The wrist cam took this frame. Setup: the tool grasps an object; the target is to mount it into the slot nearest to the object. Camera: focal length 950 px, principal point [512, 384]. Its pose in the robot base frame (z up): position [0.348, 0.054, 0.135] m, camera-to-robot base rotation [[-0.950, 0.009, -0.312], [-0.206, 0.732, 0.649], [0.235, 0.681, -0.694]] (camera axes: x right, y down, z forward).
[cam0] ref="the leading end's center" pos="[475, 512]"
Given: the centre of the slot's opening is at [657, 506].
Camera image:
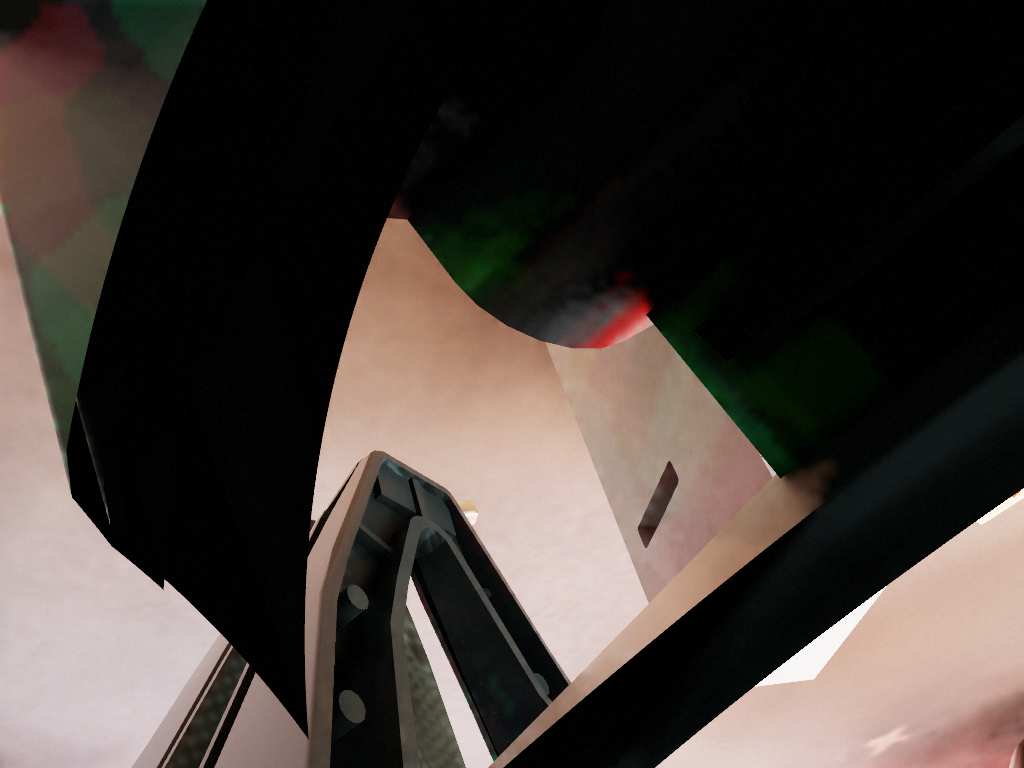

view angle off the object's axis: 71.1°
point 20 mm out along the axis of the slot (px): [526, 513]
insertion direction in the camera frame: [0.95, -0.01, 0.31]
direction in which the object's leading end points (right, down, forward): [0.93, -0.06, 0.37]
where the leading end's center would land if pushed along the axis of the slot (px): [659, 502]
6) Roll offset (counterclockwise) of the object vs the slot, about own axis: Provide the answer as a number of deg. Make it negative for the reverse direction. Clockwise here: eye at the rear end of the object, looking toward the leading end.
-3.4
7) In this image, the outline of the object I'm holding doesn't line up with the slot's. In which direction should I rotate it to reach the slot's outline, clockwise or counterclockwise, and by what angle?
Counterclockwise, 3.4°.
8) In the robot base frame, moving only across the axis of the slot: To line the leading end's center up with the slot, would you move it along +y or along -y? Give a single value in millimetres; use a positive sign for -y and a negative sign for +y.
-0.8
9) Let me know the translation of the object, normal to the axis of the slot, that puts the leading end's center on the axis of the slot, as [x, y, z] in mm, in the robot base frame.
[0.0, 0.8, 0.0]
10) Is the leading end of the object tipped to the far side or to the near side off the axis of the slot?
far side
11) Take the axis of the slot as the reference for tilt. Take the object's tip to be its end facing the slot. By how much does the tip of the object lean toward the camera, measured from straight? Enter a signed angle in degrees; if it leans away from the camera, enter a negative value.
-3.2°
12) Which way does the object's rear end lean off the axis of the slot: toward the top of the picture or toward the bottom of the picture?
down
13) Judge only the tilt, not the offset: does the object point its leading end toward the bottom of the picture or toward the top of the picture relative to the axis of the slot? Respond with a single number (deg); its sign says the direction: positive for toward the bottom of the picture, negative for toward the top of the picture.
-3.5
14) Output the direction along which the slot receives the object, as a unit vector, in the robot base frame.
[-1.00, 0.00, 0.00]
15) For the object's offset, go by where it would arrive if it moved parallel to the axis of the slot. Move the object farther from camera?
Yes
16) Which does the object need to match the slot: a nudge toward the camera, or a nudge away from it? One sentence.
It needs a nudge away from the camera.
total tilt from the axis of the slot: 4.7°
